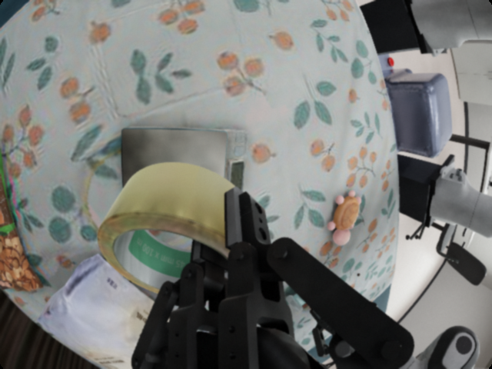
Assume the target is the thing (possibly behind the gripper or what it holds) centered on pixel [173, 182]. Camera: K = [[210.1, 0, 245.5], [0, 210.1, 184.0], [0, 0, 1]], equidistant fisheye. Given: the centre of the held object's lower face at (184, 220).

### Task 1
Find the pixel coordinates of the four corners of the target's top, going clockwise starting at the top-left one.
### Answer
(120, 127), (229, 130), (222, 227), (126, 230)
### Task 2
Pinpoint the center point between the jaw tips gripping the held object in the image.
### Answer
(227, 214)
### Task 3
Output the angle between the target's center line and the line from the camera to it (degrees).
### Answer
15.4
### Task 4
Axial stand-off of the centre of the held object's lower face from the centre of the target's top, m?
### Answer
Unclear from this far: roughly 0.0350 to 0.0560 m. A closer look would settle it.
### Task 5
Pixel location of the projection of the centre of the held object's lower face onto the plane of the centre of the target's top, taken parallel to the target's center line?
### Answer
(181, 198)
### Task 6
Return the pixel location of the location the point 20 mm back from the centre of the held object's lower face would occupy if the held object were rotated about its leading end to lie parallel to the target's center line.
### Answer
(187, 233)
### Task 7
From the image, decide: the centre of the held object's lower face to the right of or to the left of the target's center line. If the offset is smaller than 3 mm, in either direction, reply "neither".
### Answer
right
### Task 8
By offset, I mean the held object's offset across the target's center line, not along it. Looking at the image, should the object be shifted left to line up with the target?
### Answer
Yes
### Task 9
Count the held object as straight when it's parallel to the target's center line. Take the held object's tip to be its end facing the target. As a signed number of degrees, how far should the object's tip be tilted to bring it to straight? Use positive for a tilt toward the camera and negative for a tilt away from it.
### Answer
-21.0°
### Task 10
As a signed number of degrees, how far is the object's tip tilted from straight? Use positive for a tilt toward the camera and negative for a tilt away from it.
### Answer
+21.0°
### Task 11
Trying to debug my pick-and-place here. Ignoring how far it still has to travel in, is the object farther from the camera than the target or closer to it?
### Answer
Farther
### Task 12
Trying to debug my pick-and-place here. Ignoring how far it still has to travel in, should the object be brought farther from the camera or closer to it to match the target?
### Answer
Closer
